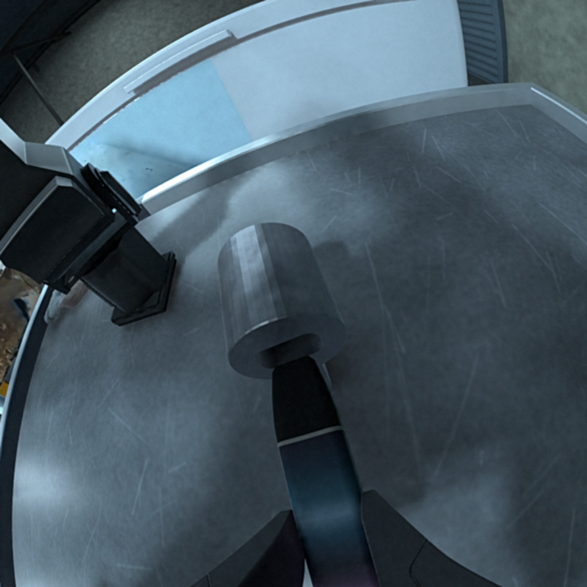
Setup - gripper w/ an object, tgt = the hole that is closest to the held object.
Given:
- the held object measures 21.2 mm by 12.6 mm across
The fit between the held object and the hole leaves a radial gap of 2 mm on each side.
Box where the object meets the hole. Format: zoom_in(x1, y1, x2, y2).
zoom_in(120, 270, 430, 580)
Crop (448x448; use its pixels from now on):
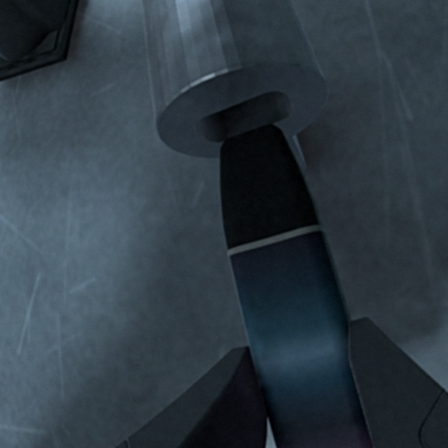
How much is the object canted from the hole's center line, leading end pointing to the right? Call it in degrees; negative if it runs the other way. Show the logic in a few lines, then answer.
Leading end at (249, 134)
50 mm back along its center line: (303, 341)
If it were straight, that would be at (308, 340)
The difference has a component of 5.5 px to the left
At about 4.95 px/mm, that's 5.5 / 4.95 = 1.1 mm
Its back end leans asin(1.1 / 50) = 1° that way, so its leading end points to the right
Answer: 1
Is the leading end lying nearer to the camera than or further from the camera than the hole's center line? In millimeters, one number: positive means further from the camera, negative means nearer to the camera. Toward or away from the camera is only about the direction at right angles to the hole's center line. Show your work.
Leading end at (249, 134), hole at (244, 118)
Gap along the axis ≈ 6.5 mm
Pushed straight in, it lands at (243, 112)
Its miss has a component of 6.8 px nearer to the camera
Scale that way ≈ 1.89 px/mm
Offset = 6.8 / 1.89 = 3.6 mm
Answer: -3.6
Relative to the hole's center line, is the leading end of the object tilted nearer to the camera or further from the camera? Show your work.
If it were straight, the object would be seen about 64° from end-on
It's seen about 66° from end-on
Its back end leans 66 - 64 = 2° further from the camera, so its leading end points nearer to the camera
Answer: nearer
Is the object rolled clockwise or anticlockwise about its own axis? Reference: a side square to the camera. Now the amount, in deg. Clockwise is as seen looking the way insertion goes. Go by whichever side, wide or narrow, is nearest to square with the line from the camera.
anticlockwise, 14°
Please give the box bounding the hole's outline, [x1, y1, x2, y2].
[194, 91, 293, 142]
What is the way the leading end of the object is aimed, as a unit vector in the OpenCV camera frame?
[-0.22, -0.77, 0.60]
